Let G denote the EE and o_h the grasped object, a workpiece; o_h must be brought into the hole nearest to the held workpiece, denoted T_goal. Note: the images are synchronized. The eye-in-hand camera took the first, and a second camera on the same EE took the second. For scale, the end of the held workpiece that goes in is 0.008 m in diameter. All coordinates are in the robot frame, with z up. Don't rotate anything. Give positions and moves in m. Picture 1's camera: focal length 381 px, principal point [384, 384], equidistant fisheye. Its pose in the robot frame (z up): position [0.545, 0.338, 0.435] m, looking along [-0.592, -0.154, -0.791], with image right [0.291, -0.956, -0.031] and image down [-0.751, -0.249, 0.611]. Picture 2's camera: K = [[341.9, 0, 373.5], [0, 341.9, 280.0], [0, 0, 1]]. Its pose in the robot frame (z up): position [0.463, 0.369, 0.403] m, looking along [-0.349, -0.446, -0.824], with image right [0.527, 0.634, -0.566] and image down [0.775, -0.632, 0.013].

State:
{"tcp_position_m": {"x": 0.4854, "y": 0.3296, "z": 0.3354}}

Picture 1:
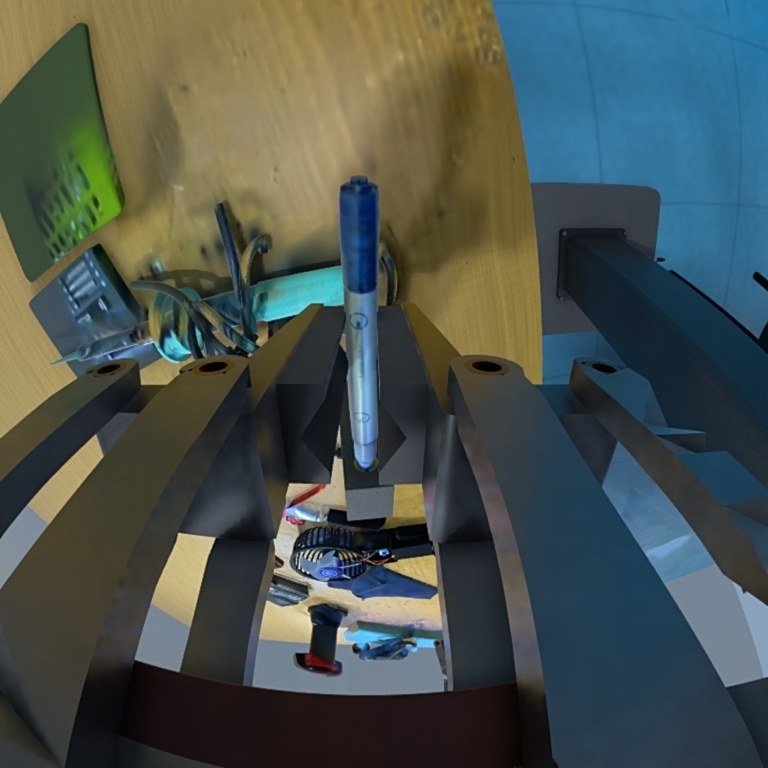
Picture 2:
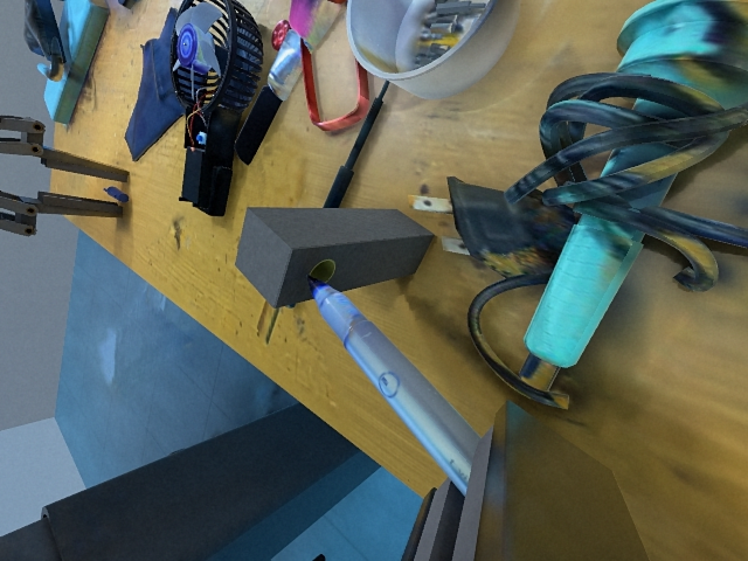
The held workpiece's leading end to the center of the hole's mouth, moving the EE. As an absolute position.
{"x": 0.4851, "y": 0.3301, "z": 0.3289}
